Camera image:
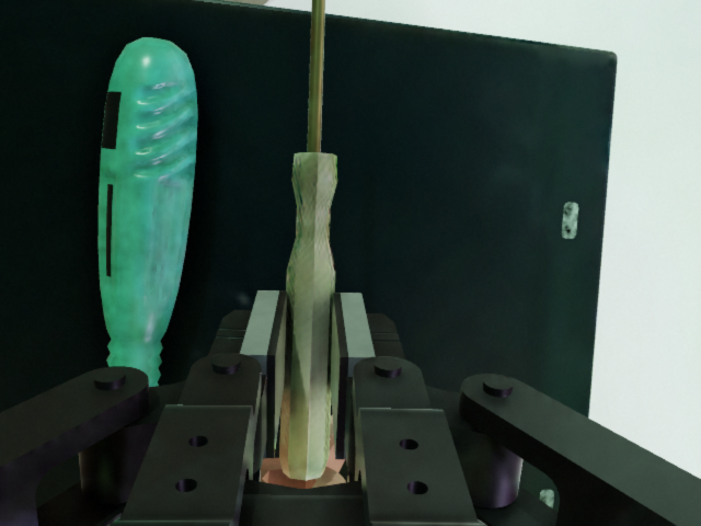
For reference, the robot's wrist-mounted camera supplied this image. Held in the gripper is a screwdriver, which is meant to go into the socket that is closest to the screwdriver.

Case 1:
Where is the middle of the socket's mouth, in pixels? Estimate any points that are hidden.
(289, 479)
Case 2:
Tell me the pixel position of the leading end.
(303, 472)
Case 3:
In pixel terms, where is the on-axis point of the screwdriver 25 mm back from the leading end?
(306, 368)
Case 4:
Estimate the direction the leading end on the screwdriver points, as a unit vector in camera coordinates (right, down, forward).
[-0.03, 1.00, 0.06]
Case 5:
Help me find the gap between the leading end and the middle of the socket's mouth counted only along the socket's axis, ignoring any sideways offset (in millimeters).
2.1
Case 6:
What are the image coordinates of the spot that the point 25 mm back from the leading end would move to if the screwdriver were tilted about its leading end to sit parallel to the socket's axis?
(314, 370)
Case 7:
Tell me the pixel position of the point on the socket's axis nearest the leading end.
(290, 471)
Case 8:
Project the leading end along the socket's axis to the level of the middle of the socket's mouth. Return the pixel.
(302, 480)
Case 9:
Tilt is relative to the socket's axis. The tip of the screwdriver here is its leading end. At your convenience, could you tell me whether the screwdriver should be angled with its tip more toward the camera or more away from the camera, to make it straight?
Away
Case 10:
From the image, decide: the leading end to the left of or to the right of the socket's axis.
Right
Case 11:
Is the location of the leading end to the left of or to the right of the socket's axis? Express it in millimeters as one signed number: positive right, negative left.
3.2
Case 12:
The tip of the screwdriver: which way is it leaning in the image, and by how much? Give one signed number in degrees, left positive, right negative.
-4.4°
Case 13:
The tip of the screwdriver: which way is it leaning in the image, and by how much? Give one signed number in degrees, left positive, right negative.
-4.4°
